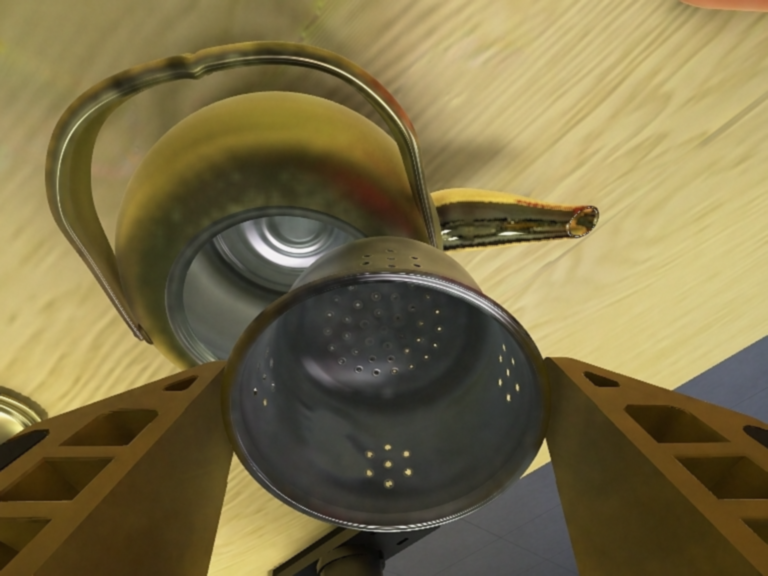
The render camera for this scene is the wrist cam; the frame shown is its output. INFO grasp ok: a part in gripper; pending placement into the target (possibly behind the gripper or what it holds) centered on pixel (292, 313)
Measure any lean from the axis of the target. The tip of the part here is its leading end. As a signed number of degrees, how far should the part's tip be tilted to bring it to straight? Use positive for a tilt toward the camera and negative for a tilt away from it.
+9°
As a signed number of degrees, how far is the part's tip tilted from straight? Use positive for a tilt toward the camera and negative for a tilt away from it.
-9°
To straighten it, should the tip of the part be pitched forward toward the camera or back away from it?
The tip should be pitched forward toward the camera.
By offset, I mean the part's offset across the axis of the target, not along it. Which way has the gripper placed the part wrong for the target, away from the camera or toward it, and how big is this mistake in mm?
Toward the camera, 1.4 mm.
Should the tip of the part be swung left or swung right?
It should be swung left.
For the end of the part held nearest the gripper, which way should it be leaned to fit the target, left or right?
right
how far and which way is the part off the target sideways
30.9 mm right
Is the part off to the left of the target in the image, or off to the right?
It's off to the right.
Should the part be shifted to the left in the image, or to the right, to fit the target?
It should be shifted to the left.
